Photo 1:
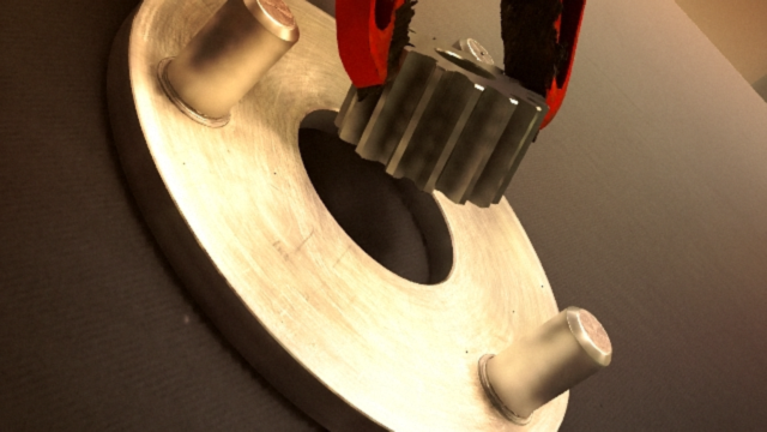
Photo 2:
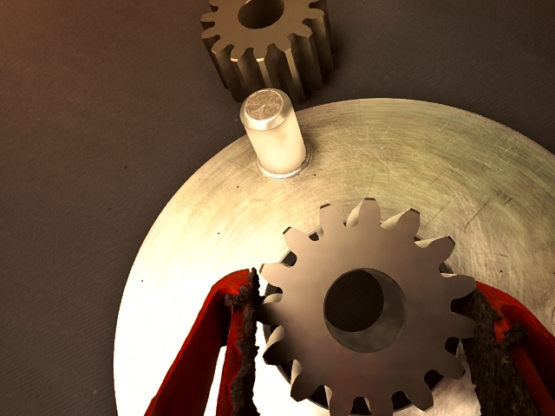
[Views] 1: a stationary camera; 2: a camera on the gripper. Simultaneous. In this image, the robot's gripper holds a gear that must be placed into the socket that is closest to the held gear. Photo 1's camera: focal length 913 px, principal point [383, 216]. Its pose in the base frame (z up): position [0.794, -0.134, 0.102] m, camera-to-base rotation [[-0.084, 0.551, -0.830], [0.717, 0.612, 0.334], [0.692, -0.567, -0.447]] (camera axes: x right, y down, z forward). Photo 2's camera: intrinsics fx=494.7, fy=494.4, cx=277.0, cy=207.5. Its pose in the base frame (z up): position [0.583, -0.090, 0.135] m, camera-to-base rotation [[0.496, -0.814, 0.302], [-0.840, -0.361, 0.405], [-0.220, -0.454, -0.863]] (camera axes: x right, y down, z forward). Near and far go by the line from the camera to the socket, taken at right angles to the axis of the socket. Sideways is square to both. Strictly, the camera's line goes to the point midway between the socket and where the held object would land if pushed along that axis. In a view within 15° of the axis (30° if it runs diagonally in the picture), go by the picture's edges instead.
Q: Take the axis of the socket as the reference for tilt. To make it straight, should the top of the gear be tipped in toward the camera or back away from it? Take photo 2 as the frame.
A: It should be tipped 23 degrees back away from the camera.
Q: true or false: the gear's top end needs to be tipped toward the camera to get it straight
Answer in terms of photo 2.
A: false
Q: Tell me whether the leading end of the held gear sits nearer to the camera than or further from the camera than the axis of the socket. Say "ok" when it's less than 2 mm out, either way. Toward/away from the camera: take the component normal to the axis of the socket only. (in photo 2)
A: ok
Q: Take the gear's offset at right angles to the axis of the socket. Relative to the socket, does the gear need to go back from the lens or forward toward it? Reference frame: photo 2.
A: Back from the lens, 0.8 mm.
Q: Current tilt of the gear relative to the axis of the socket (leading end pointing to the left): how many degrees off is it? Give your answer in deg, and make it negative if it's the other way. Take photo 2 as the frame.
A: 5
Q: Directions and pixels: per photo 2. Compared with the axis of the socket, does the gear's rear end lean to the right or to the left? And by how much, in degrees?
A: 5° right
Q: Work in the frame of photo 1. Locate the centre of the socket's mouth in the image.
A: [381, 192]
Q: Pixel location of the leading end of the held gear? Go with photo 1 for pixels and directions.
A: [416, 161]
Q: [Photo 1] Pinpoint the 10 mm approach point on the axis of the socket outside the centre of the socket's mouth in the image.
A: [410, 167]
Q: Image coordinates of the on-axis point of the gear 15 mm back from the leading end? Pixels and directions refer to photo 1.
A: [445, 104]
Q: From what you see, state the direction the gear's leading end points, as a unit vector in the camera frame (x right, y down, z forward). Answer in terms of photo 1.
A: [-0.42, 0.85, 0.32]
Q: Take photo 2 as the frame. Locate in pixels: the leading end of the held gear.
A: [351, 299]
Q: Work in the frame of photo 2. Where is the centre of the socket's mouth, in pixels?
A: [358, 308]
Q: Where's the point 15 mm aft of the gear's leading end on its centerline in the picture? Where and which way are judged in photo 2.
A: [358, 305]
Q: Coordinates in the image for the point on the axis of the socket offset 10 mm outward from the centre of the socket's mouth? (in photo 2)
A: [355, 297]
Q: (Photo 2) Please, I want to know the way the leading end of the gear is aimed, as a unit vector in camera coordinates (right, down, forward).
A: [0.05, 0.11, 0.99]
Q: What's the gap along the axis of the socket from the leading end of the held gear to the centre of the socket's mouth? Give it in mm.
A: 11.6 mm
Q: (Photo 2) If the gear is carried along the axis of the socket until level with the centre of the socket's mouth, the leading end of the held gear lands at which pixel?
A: [355, 312]
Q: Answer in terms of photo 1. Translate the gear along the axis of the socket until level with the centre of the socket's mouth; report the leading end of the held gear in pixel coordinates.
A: [382, 190]
